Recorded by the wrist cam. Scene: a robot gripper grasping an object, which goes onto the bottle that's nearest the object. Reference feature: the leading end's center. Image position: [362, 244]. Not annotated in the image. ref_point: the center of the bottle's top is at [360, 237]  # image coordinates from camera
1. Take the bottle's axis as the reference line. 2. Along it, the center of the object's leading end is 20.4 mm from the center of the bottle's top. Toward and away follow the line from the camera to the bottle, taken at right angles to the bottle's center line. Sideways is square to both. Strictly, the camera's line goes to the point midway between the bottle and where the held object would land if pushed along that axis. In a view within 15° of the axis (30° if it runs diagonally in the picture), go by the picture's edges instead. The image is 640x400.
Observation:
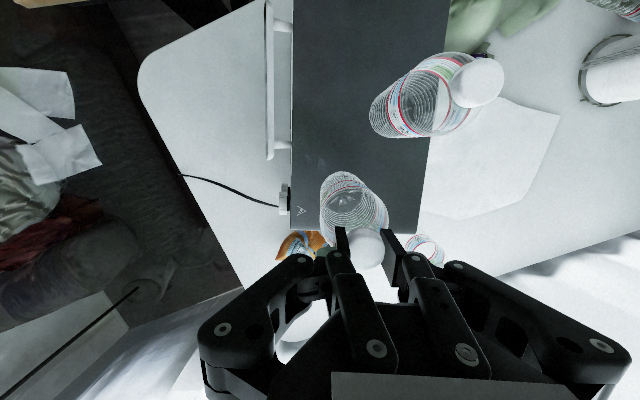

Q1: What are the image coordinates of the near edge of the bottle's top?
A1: [353, 220]
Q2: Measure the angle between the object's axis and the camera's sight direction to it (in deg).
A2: 35°
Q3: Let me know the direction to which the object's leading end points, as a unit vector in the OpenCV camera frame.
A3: [0.01, -0.40, 0.92]
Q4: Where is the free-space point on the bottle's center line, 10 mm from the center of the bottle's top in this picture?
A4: [362, 242]
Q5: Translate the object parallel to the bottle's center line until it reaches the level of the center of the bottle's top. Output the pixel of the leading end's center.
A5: [358, 233]
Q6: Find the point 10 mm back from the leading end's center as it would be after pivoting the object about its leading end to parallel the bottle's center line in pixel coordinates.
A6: [364, 251]
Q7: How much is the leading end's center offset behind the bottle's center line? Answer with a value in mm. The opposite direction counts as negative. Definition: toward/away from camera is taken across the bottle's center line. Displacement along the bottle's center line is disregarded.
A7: -3.5
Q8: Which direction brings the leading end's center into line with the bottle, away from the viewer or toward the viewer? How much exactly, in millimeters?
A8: away, 3.5 mm
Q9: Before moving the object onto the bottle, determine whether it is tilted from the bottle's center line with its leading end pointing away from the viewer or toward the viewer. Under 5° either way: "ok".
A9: toward
